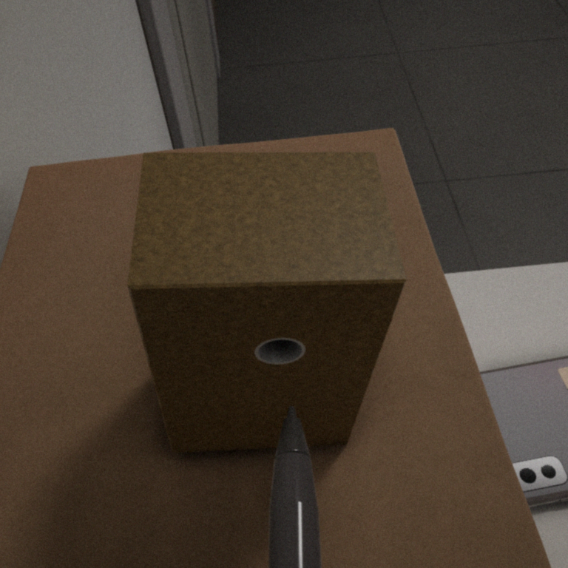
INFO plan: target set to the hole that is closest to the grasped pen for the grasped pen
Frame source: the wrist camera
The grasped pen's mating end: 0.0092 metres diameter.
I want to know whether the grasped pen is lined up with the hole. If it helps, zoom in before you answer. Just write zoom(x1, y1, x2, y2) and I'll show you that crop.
zoom(110, 218, 460, 568)
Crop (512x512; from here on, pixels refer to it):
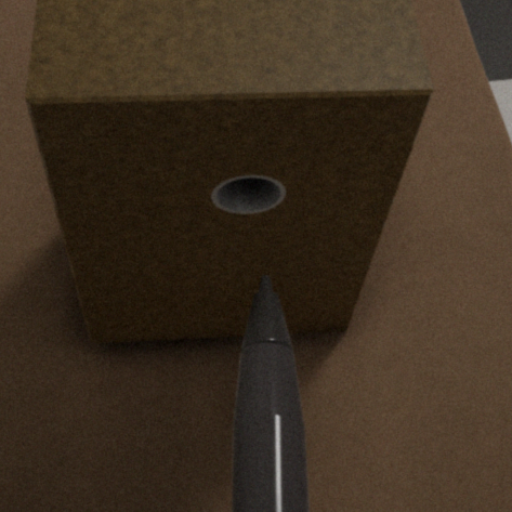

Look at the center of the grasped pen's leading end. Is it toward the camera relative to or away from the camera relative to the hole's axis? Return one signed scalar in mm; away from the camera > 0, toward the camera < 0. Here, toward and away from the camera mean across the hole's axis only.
-4

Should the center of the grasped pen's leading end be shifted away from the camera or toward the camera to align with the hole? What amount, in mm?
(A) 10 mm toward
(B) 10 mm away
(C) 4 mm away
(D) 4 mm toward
C

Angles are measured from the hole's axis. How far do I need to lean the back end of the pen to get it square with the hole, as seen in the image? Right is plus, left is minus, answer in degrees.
3°

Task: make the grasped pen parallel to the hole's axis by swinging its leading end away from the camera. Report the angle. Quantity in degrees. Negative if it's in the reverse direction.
-5

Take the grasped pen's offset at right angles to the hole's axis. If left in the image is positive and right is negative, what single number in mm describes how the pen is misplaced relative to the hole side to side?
-2 mm

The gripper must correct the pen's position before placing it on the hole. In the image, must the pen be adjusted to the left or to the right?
To the left

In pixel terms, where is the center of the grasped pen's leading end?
[265, 275]

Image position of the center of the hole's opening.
[248, 195]

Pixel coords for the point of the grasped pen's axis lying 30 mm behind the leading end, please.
[270, 496]

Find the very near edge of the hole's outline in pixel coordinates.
[247, 178]

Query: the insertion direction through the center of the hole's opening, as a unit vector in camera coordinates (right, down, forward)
[-0.07, -0.79, 0.61]

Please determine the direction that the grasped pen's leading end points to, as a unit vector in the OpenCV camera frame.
[-0.01, -0.74, 0.67]

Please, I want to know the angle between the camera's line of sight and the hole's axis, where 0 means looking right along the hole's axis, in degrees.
59 deg

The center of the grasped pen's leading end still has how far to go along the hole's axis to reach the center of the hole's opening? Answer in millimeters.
16 mm

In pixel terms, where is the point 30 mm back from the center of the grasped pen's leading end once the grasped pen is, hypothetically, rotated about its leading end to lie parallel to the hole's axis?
[284, 501]

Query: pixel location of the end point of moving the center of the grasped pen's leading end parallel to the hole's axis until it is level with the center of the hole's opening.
[257, 179]

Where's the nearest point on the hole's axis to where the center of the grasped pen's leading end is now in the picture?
[255, 288]

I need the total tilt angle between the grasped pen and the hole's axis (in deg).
6 deg
